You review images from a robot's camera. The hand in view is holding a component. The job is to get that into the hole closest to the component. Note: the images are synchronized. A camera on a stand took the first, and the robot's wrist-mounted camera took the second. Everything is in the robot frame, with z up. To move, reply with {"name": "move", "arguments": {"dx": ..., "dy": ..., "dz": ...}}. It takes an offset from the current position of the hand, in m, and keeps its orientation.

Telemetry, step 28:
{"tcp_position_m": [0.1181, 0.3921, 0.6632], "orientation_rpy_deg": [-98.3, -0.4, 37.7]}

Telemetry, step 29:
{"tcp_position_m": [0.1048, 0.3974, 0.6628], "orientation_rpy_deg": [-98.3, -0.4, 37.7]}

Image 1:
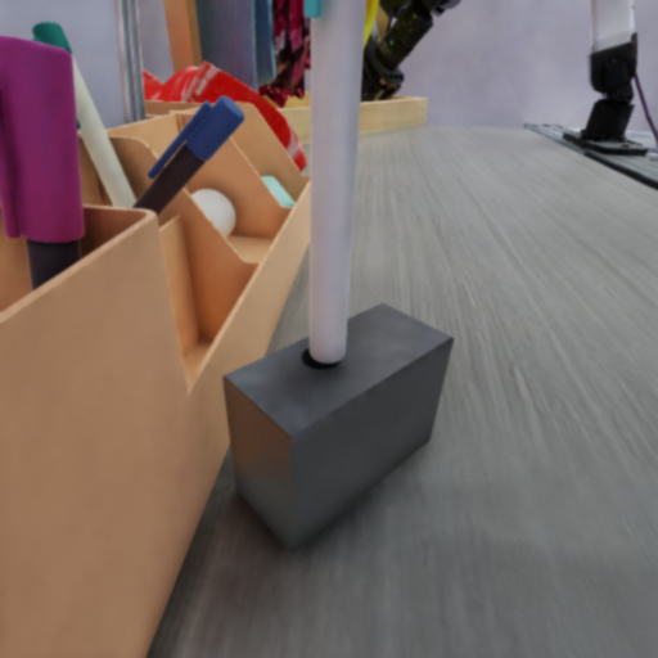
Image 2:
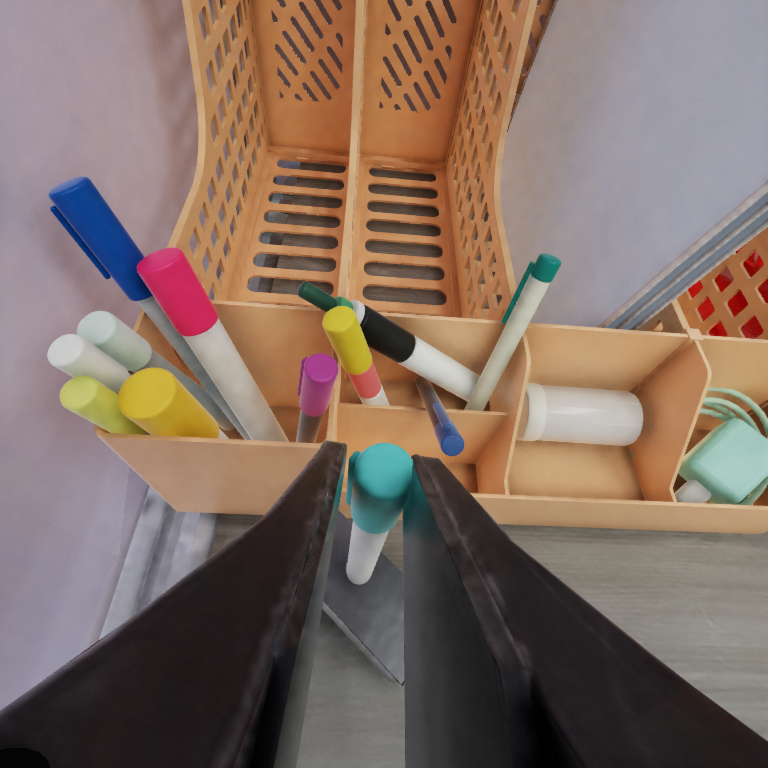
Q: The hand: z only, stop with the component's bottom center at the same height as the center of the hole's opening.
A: {"name": "move", "arguments": {"dx": 0.0000, "dy": 0.0000, "dz": -0.0013}}
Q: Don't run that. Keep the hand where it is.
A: {"name": "move", "arguments": {"dx": 0.0000, "dy": 0.0000, "dz": 0.0000}}
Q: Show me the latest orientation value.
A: [-98.3, -0.4, 37.7]
